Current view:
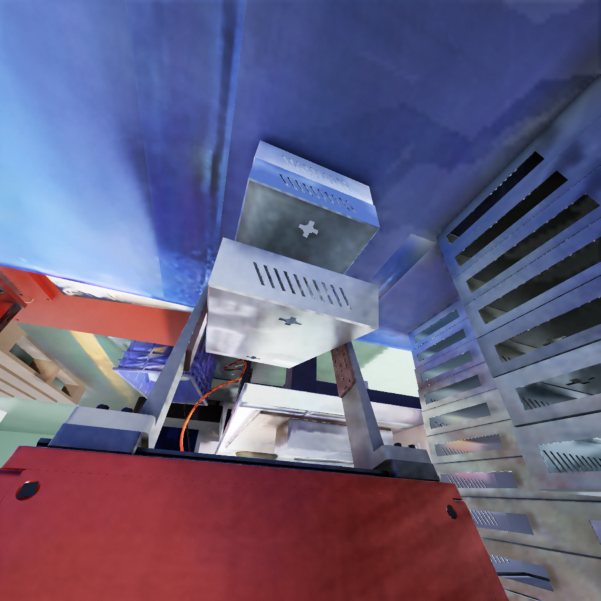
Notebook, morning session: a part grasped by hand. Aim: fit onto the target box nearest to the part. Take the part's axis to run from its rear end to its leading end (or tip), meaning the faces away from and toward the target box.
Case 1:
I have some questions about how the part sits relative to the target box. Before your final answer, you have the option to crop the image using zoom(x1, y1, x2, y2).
zoom(100, 120, 470, 490)
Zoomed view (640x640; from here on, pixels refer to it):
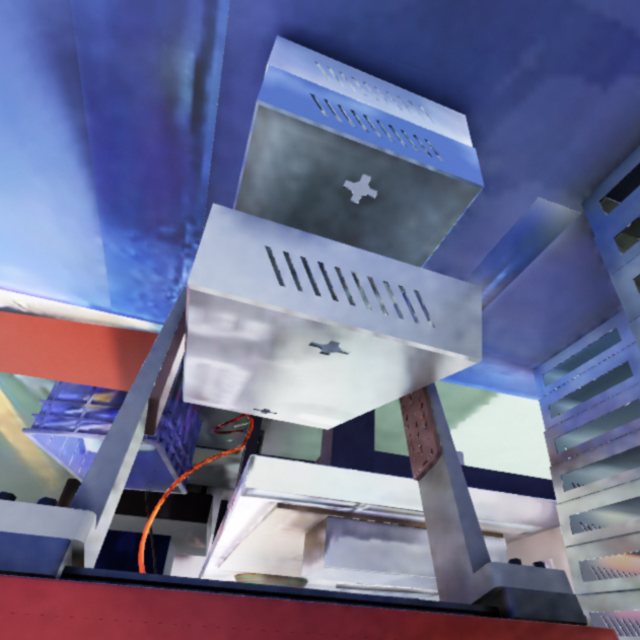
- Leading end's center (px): (297, 331)
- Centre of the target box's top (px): (312, 282)
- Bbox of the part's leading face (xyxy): [194, 203, 481, 387]
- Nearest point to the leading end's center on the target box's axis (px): (307, 325)
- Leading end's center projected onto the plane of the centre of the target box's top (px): (303, 288)
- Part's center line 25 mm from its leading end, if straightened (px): (291, 377)
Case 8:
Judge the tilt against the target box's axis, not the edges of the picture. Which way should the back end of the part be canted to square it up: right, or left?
It should be canted right.
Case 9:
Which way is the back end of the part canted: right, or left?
It's canted left.
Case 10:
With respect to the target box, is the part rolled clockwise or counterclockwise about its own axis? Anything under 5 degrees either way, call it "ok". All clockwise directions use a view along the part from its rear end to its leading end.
ok
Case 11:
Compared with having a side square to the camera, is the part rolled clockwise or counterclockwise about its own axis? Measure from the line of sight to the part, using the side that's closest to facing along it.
Clockwise
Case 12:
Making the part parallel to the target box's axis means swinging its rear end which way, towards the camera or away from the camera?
Towards
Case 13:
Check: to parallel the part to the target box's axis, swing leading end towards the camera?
No
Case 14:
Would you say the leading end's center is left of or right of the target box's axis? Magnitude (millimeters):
Left, 4 mm
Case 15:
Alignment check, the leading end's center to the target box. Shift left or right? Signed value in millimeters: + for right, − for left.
4
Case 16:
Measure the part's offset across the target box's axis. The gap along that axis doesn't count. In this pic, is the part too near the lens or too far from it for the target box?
Too far
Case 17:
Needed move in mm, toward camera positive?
6 mm
